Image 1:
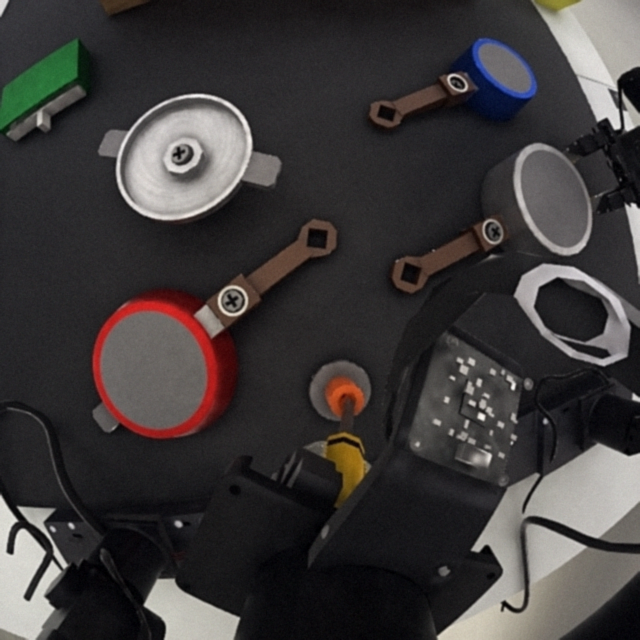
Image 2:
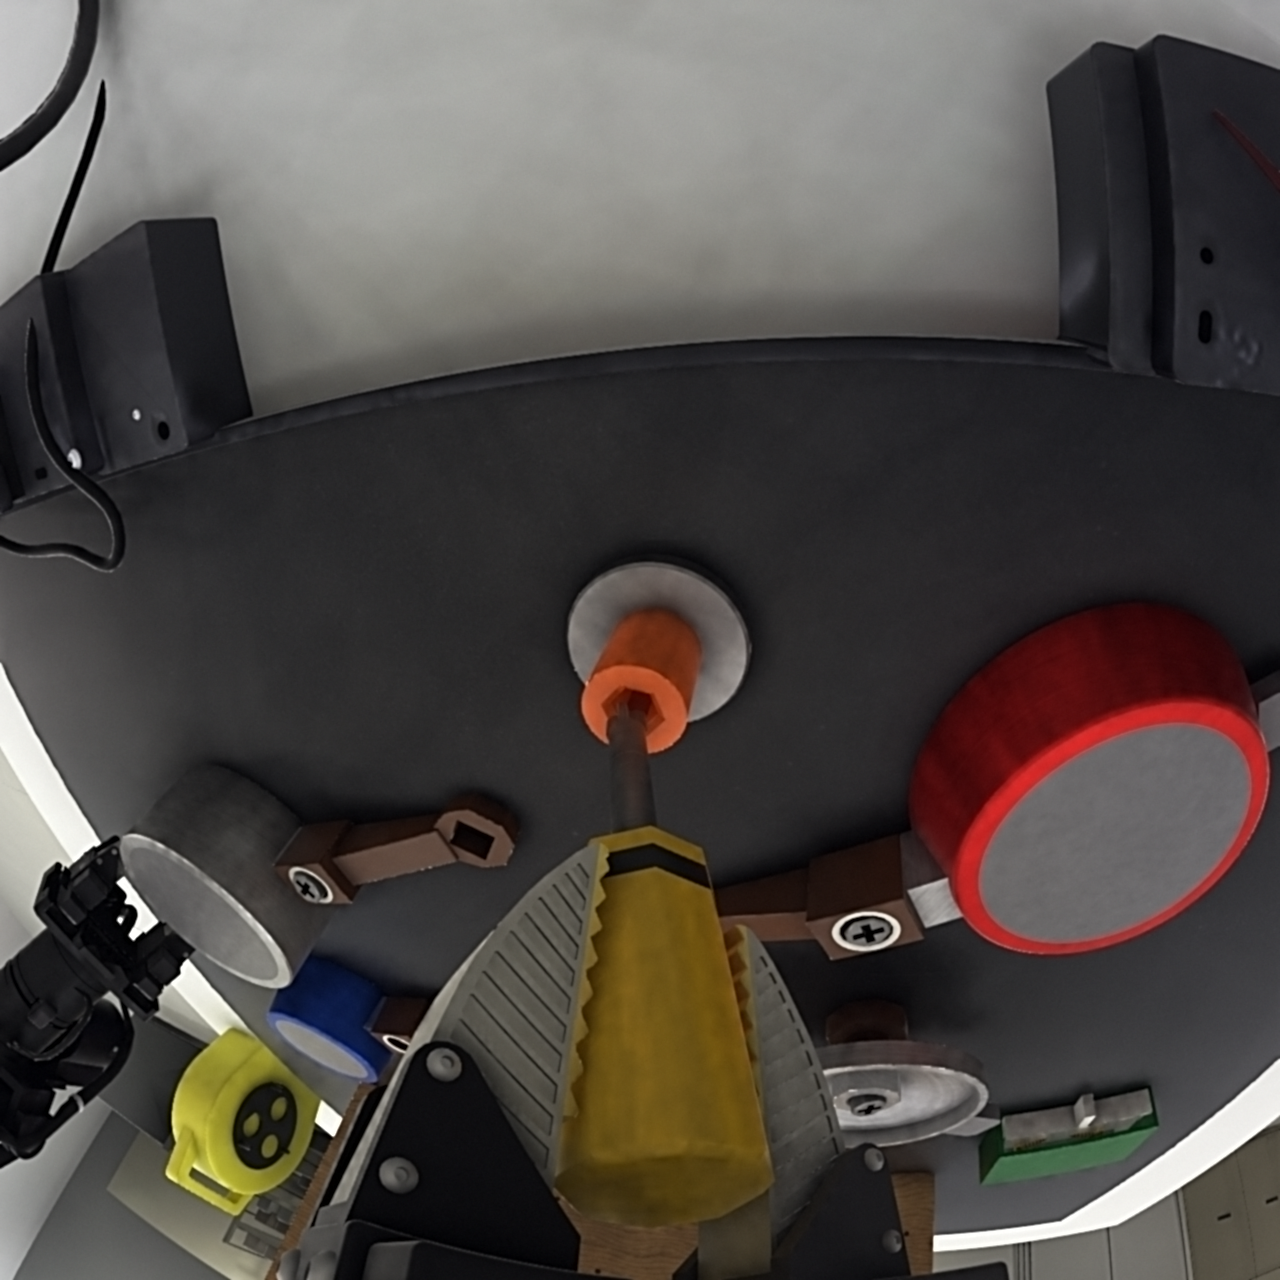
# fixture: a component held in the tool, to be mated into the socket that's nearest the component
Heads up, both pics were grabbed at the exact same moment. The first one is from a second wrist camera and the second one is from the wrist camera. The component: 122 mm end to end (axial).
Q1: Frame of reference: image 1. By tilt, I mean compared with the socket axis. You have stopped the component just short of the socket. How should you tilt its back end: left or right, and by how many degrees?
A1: Right, 13°
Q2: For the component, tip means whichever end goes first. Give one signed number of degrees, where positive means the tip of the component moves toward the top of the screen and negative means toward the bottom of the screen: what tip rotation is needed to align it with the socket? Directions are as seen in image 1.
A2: -11
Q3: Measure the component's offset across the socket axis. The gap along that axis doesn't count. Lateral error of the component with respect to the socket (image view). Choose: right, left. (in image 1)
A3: Right
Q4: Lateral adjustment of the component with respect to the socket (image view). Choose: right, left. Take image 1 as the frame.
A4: Left
